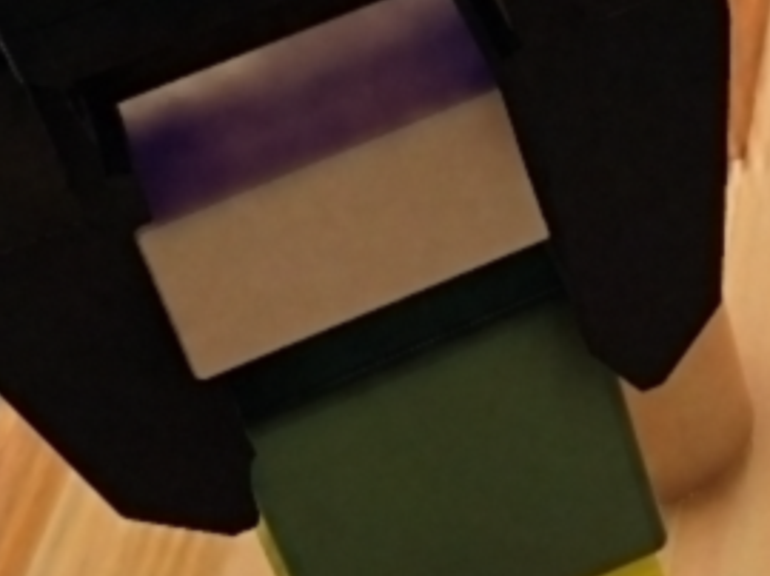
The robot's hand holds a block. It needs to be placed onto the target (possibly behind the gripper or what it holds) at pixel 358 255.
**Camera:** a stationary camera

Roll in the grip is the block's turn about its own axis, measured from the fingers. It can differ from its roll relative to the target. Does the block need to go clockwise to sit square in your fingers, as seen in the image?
Yes
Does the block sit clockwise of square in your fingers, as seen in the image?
No
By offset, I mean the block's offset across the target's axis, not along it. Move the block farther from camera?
Yes
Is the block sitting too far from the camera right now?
No
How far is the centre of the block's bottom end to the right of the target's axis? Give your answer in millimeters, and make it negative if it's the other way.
0.4
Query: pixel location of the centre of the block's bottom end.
(342, 201)
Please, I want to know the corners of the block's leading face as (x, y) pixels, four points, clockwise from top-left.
(126, 175), (468, 35), (584, 231), (200, 390)
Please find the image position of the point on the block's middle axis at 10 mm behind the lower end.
(303, 99)
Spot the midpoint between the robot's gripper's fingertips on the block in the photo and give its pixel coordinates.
(409, 370)
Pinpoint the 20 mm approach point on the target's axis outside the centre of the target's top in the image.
(281, 52)
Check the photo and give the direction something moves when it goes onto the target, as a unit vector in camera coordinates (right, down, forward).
[0.28, 0.77, 0.58]
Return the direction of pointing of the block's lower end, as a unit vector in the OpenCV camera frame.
[0.28, 0.75, 0.59]
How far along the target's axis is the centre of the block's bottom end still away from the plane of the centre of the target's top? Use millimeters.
8.5 mm
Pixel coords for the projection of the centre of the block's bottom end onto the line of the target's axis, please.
(326, 171)
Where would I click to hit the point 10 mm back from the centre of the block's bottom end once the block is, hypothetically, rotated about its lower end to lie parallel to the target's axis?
(303, 97)
